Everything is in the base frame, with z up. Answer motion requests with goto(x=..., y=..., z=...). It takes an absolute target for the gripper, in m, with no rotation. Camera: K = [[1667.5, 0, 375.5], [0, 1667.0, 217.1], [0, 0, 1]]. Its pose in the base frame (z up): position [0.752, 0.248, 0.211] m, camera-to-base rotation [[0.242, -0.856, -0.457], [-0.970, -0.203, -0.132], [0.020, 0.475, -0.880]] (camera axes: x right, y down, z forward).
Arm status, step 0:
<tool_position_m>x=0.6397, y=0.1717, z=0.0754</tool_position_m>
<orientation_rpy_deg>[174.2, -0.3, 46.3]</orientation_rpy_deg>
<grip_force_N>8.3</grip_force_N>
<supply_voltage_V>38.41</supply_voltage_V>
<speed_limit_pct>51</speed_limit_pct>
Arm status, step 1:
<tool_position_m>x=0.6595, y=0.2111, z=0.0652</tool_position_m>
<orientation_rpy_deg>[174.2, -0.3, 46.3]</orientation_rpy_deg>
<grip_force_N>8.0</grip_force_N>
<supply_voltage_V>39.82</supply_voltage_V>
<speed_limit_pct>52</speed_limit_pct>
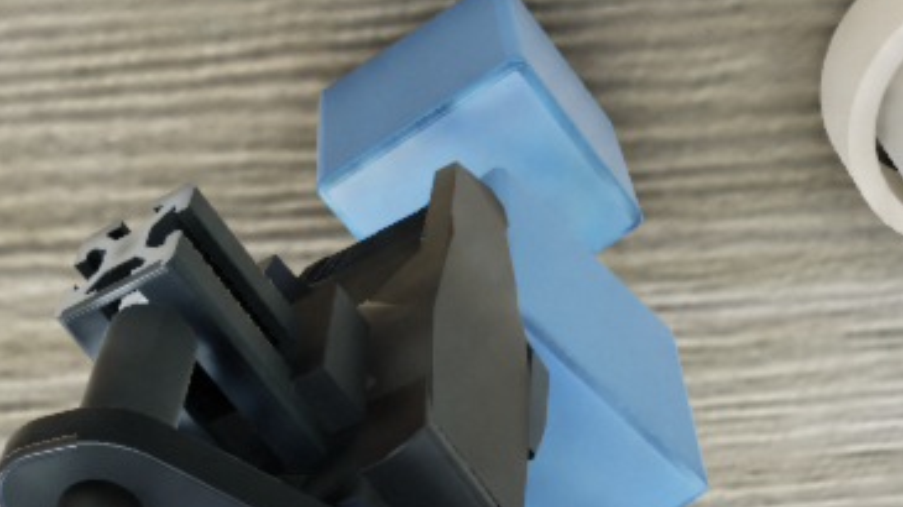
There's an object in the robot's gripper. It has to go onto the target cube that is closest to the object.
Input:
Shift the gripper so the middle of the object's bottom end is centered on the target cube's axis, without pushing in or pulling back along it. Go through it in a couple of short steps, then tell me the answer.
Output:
Now at x=0.6595, y=0.2111, z=0.0652
Move by x=0.0007, y=-0.0016, z=0.0000
x: 0.6595 + 0.0007 = 0.6602
y: 0.2111 - 0.0016 = 0.2095
z: 0.0652 + 0.0000 = 0.0652
=> goto(x=0.6602, y=0.2095, z=0.0652)

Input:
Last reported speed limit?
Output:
52%

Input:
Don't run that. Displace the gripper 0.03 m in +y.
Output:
goto(x=0.6595, y=0.2411, z=0.0652)
